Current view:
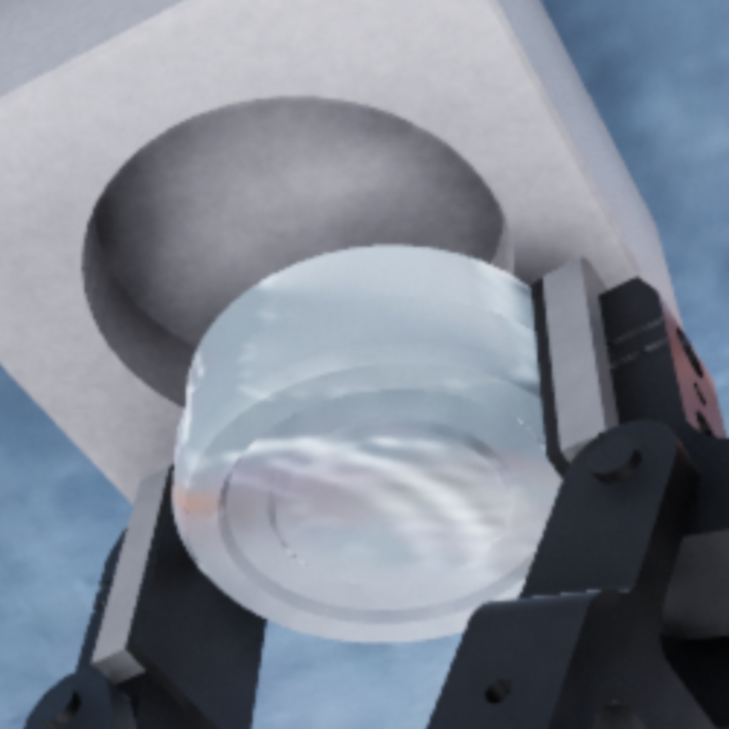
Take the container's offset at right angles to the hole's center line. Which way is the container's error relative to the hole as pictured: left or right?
Right
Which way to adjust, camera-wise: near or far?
Near.
